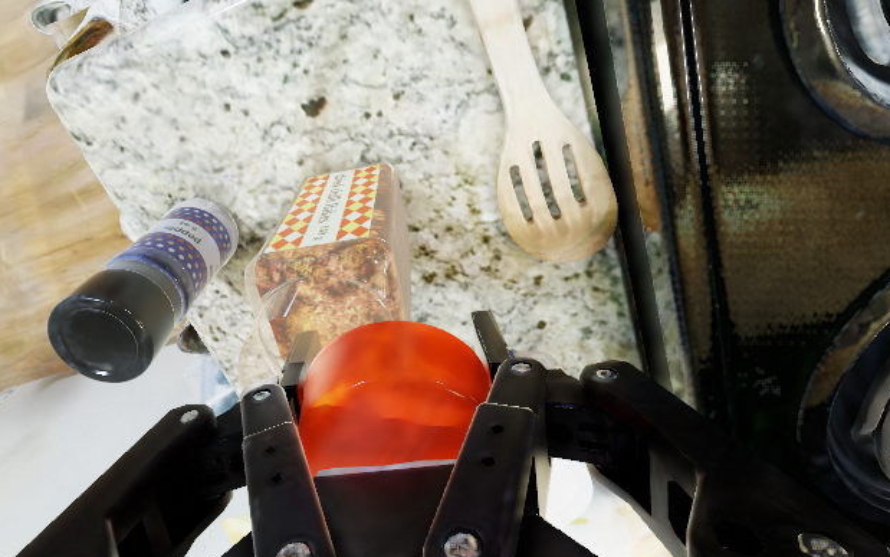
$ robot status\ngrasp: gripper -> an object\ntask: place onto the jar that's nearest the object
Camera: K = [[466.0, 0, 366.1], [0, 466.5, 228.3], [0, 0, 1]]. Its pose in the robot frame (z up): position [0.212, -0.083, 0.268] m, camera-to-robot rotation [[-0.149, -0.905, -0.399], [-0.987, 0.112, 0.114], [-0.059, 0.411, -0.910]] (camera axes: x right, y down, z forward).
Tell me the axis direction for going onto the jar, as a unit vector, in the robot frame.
[0.00, 0.00, -1.00]
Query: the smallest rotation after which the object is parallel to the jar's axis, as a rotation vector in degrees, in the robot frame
[-1, 1, 0]
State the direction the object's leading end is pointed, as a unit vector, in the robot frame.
[0.01, 0.02, -1.00]
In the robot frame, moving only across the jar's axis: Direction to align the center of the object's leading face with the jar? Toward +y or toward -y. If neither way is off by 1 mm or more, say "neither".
+y
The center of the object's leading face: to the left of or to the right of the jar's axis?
right
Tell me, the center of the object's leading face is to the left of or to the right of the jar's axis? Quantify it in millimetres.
right, 26 mm
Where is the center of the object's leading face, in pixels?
x=396, y=395
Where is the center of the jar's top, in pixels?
x=315, y=380
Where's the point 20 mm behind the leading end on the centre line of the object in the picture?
x=398, y=450
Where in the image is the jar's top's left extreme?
x=235, y=371
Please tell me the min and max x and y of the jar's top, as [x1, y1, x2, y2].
[236, 313, 395, 439]
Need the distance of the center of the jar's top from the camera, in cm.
15.7 cm
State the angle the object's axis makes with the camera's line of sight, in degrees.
44.5 degrees
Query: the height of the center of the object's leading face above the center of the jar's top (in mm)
3 mm
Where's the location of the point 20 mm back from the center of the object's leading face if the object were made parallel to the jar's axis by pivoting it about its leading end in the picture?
x=396, y=449
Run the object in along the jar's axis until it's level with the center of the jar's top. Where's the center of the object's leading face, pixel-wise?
x=396, y=387
